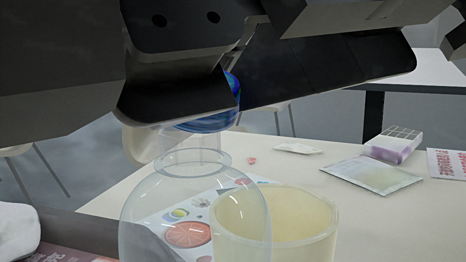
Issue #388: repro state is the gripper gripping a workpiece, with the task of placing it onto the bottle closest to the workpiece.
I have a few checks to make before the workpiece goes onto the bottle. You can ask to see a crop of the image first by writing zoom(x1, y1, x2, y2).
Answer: zoom(110, 40, 280, 210)
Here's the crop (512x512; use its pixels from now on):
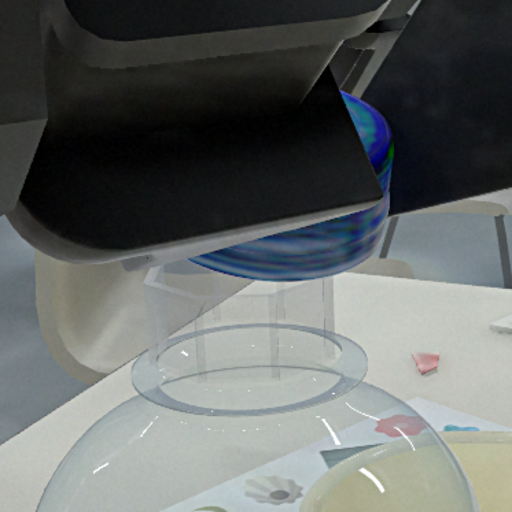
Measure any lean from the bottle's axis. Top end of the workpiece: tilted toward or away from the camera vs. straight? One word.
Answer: toward
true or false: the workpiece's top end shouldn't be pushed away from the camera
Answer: false
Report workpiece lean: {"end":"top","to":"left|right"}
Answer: {"end":"top","to":"right"}
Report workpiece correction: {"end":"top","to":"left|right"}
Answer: {"end":"top","to":"left"}
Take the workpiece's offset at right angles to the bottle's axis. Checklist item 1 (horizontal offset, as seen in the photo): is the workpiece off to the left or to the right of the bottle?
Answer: Right
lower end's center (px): (267,220)
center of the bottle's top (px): (240,269)
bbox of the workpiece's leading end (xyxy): [149, 167, 383, 283]
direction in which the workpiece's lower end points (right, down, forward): [-0.13, 0.85, 0.52]
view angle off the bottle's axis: 73.2 degrees
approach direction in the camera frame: [0.02, 0.95, 0.30]
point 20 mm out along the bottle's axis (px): (233,127)
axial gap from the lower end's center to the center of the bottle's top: 6.8 mm
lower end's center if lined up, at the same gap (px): (237,221)
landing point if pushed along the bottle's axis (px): (269,268)
